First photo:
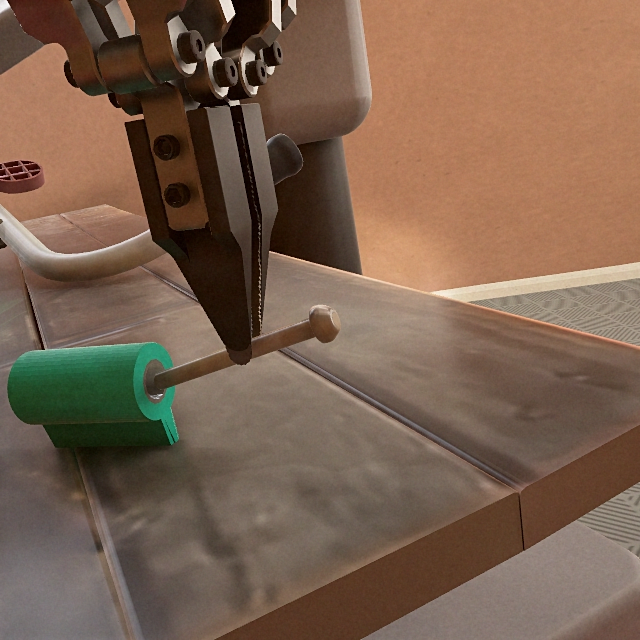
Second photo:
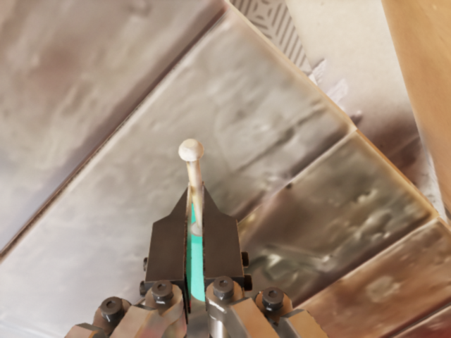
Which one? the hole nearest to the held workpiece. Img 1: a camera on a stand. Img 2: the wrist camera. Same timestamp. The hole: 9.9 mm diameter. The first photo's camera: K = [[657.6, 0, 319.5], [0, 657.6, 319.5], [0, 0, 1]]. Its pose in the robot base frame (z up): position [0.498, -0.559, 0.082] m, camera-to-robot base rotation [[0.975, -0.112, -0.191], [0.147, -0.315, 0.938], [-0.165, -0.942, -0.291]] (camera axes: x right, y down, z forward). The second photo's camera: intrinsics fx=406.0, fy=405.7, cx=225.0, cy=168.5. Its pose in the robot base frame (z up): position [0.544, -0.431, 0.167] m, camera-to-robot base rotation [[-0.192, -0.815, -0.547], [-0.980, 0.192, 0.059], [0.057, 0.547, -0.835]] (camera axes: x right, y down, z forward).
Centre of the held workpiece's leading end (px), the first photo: (159, 381)
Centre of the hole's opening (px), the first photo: (155, 381)
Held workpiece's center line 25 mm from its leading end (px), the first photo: (234, 354)
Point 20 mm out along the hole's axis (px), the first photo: (222, 377)
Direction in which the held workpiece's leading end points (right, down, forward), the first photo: [-0.87, 0.31, 0.38]
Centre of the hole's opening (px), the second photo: (201, 227)
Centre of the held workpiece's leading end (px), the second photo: (202, 225)
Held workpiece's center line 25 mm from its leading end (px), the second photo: (197, 192)
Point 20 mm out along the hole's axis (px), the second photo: (197, 194)
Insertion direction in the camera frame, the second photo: [0.07, 0.83, 0.55]
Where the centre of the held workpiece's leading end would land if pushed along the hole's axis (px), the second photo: (202, 227)
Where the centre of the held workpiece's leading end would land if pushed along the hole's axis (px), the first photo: (155, 381)
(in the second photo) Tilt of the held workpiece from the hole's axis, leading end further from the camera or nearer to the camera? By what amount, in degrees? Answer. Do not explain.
15 degrees further
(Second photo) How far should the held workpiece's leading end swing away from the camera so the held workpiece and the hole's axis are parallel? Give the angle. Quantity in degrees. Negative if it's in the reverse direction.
-15
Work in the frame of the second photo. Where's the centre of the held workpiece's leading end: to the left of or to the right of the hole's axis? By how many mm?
0.3 mm right
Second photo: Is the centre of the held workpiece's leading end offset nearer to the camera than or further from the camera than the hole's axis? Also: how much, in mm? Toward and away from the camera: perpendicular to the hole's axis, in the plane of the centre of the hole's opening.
0.1 mm nearer
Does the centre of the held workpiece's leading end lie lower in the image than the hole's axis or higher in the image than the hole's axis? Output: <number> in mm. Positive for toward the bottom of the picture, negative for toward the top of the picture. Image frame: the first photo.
0.1
